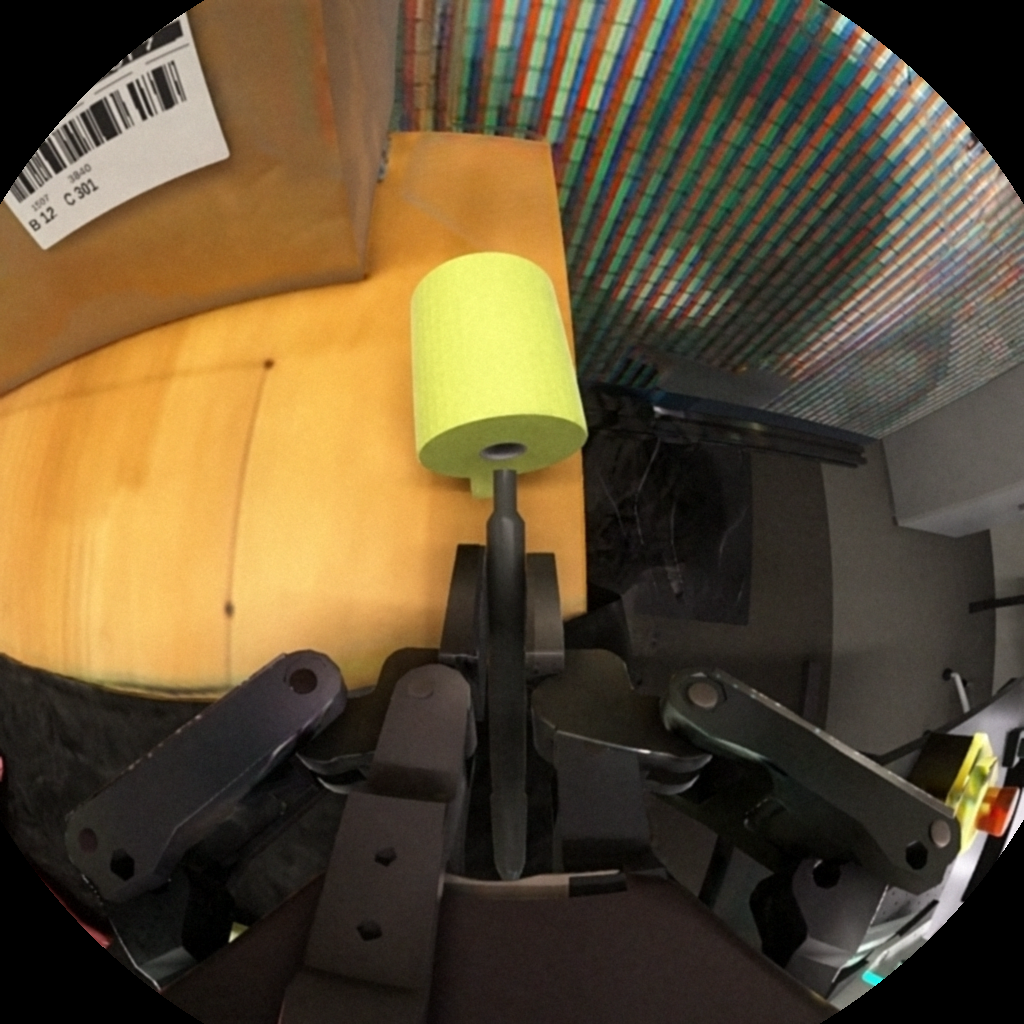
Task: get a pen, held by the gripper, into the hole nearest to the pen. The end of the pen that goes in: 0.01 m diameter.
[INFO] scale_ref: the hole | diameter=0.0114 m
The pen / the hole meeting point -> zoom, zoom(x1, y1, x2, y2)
zoom(410, 400, 590, 580)
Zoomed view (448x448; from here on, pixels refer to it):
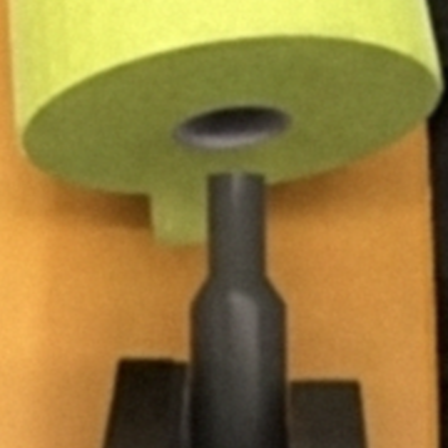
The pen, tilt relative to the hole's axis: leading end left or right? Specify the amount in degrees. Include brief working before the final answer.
Leading end at (235, 175)
20 mm back along its center line: (237, 374)
If it were straight, that would be at (262, 372)
The difference has a component of 25.8 px left
At about 10.14 px/mm, that's 25.8 / 10.14 = 2.5 mm
Its rear end leans asin(2.5 / 20) = 7° that way, so its leading end points right
So: right, 7°
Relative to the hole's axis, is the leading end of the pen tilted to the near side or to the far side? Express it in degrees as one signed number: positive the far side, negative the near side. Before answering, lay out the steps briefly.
If it were straight, the pen would be seen about 72° from end-on
It's seen about 84° from end-on
Its rear end leans 84 - 72 = 12° to the far side, so its leading end points to the near side
So: -12
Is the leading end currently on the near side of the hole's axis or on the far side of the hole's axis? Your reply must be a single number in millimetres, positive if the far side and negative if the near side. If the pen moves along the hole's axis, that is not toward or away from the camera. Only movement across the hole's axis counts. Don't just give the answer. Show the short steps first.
Leading end at (235, 175), hole at (232, 128)
Gap along the axis ≈ 5.3 mm
Pushed straight in, it lands at (229, 126)
Its miss has a component of 2.1 px to the near side
Scale that way ≈ 3.38 px/mm
Offset = 2.1 / 3.38 = 0.6 mm
So: -0.6
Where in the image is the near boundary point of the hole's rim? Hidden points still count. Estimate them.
(229, 108)
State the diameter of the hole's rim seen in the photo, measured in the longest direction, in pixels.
112 px
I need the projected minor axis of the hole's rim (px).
38 px
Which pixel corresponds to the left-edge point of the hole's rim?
(176, 136)
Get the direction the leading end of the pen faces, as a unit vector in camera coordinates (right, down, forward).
[-0.01, -1.00, 0.01]
